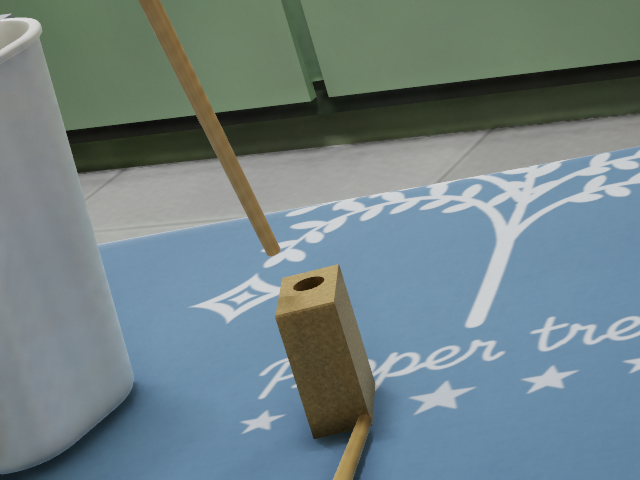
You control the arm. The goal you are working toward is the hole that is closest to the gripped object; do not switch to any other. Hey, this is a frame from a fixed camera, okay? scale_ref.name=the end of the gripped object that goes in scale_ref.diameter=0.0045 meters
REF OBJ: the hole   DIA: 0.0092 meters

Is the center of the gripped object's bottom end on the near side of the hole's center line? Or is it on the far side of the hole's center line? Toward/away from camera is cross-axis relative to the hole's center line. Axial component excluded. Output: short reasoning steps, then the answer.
Leading end at (274, 253), hole at (308, 283)
Gap along the axis ≈ 12.8 mm
Pushed straight in, it lands at (287, 294)
Its miss has a component of 3.8 px to the near side
Scale that way ≈ 1.26 px/mm
Offset = 3.8 / 1.26 = 3.0 mm
=> near side

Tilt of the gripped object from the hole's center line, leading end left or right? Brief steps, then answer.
Leading end at (274, 253)
50 mm back along its center line: (198, 99)
If it were straight, that would be at (222, 88)
The difference has a component of 26.6 px left
At about 3.69 px/mm, that's 26.6 / 3.69 = 7.2 mm
Its back end leans asin(7.2 / 50) = 8° that way, so its leading end points right
=> right

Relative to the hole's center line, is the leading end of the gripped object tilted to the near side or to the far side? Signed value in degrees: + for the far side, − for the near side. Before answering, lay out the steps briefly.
If it were straight, the gripped object would be seen about 70° from end-on
It's seen about 68° from end-on
Its back end leans 70 - 68 = 2° to the near side, so its leading end points to the far side
=> 2

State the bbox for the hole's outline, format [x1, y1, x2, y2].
[293, 276, 324, 290]

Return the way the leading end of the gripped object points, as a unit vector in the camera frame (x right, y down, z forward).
[0.41, 0.83, 0.37]

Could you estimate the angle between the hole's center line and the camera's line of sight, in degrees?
69
